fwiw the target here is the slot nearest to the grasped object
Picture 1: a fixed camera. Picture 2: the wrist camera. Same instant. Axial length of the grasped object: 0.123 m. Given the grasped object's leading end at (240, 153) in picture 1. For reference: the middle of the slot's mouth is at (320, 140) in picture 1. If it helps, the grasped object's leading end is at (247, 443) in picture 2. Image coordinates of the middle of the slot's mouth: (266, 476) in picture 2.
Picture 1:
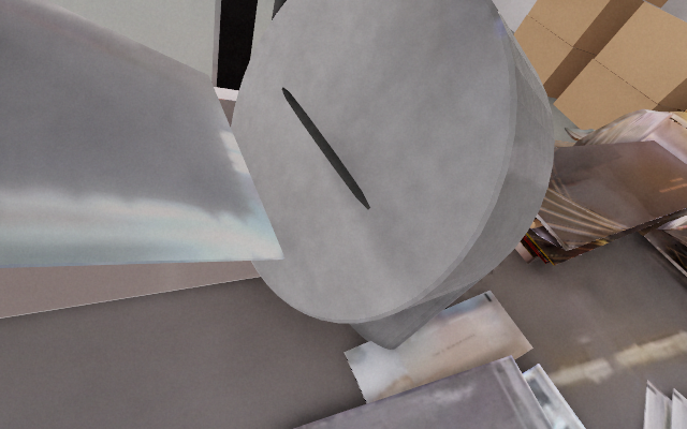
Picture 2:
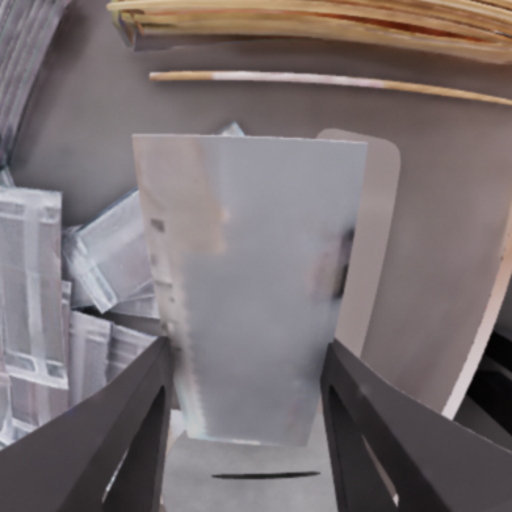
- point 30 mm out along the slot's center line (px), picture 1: (212, 112)
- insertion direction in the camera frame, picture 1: [0.65, 0.02, 0.76]
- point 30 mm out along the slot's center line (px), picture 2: (269, 443)
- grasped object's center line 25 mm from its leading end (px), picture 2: (246, 413)
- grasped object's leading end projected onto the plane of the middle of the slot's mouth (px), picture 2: (247, 472)
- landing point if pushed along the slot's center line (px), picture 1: (330, 170)
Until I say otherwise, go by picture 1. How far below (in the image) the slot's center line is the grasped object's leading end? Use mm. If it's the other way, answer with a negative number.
7
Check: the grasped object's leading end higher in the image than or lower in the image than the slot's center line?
lower
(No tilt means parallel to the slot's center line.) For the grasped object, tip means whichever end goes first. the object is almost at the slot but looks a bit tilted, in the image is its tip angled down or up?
its tip is angled down.
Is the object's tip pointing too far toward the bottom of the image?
Yes
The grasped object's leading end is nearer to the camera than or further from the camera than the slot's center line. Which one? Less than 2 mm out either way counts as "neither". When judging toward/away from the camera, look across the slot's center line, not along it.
nearer
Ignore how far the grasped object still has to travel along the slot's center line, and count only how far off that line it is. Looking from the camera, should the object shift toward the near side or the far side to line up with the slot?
Far side
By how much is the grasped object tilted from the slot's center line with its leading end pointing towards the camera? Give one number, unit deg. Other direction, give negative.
-4
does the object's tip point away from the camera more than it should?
yes
